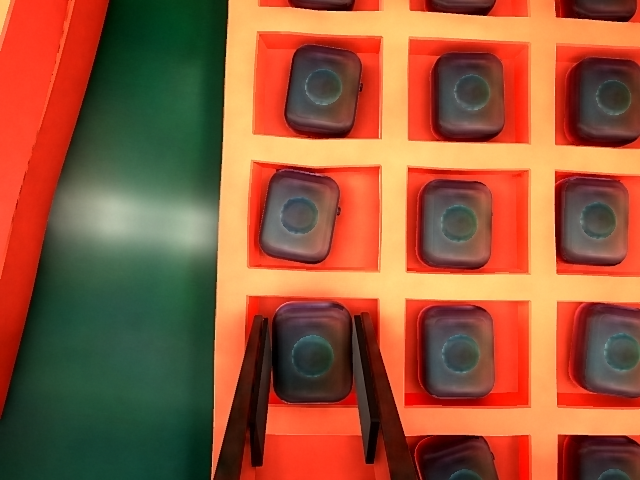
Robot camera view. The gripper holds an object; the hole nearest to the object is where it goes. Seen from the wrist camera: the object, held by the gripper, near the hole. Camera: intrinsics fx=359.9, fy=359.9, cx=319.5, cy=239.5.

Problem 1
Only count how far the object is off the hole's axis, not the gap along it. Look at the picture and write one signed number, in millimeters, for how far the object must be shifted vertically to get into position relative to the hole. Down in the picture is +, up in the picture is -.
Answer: +2.4 mm
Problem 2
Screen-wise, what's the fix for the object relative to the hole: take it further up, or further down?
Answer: Take it further down on the screen.
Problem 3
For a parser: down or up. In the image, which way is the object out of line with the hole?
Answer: up
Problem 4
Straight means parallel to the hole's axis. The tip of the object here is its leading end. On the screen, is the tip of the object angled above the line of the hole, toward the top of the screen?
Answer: Yes
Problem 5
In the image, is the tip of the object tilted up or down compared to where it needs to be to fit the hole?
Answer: up
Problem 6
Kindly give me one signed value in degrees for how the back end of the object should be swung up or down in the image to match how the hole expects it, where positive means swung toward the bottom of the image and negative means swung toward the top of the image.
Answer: -4°
